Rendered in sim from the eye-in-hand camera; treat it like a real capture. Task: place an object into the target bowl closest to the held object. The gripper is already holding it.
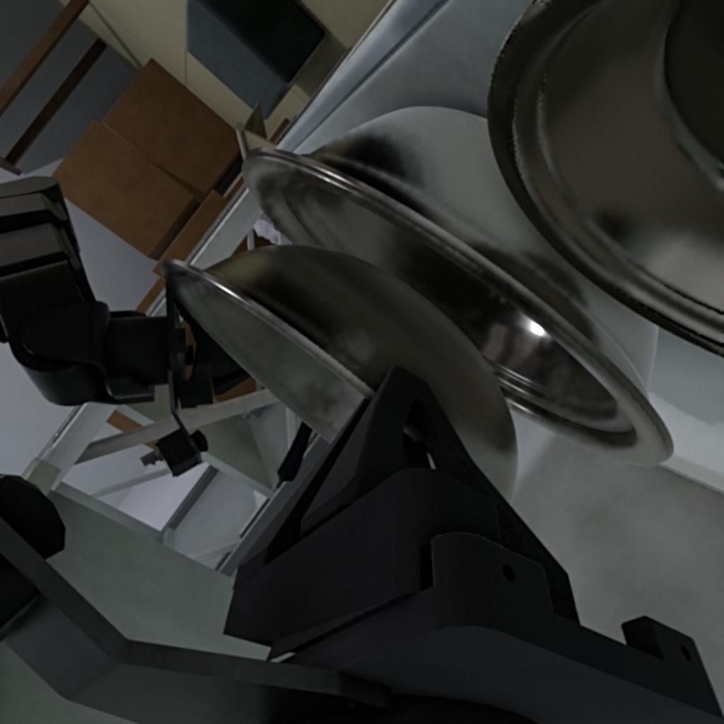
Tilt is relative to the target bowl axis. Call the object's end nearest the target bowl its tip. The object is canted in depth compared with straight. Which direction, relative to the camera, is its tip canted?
Away from the camera
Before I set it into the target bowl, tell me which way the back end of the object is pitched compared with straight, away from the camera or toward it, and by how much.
Toward the camera by 12°
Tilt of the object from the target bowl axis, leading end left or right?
right
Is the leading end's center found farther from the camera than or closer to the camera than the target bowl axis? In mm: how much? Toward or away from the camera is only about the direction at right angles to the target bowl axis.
Hard to tell from this view: somewhere between 8.0 mm closer and 5.0 mm farther. A closer look or another angle would help.
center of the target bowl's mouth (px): [434, 324]
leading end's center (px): [399, 337]
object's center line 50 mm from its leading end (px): [340, 409]
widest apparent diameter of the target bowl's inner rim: 459 px
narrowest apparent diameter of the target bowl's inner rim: 86 px
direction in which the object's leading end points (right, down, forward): [0.62, -0.75, 0.24]
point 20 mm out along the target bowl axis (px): [412, 354]
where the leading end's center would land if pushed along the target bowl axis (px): [418, 311]
